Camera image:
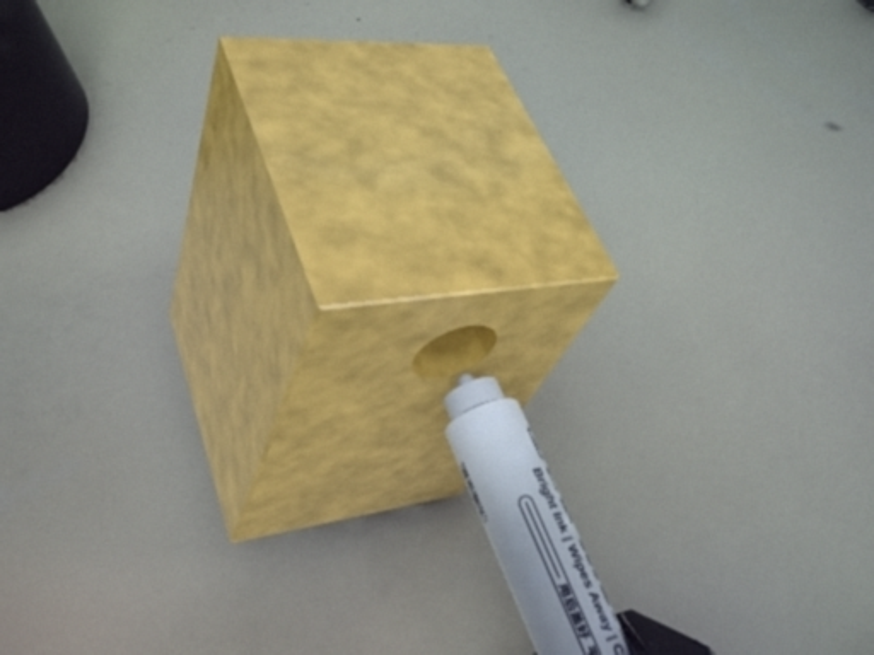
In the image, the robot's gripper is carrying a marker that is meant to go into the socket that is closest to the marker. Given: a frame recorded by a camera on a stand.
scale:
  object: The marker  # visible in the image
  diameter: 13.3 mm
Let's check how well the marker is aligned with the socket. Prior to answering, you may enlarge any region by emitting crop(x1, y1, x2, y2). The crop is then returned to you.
crop(290, 245, 700, 655)
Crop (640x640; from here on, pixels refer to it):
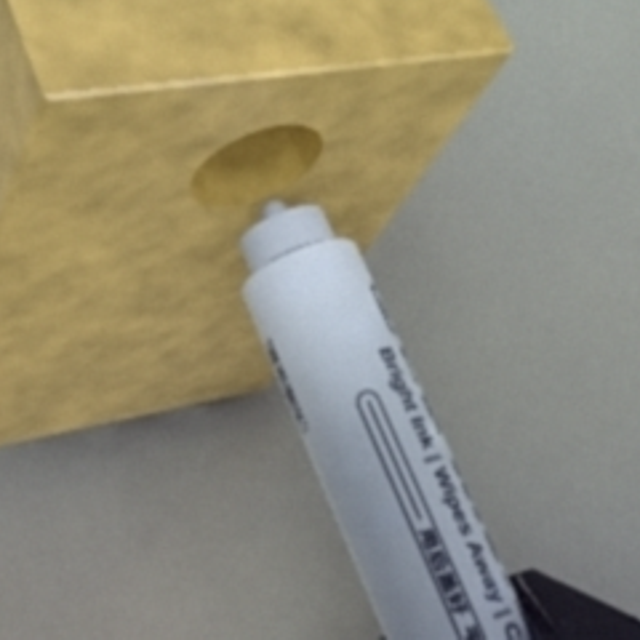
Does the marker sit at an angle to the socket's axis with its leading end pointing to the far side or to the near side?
near side
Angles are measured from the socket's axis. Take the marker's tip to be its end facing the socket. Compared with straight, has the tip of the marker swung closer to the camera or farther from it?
closer
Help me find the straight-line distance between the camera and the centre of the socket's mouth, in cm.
16.1 cm
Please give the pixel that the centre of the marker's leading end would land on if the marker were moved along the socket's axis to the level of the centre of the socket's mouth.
[261, 183]
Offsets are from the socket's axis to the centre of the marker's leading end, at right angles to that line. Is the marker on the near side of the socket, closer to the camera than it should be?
No
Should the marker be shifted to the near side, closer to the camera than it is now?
Yes
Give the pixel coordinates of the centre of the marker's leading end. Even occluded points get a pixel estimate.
[269, 201]
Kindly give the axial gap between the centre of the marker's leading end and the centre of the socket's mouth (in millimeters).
2.4 mm
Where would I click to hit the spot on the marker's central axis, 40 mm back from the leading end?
[422, 550]
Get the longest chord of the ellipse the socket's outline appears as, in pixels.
142 px
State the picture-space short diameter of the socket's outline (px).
65 px
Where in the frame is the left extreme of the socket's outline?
[191, 195]
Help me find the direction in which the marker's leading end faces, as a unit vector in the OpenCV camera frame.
[-0.37, -0.85, 0.37]
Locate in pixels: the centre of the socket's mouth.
[256, 167]
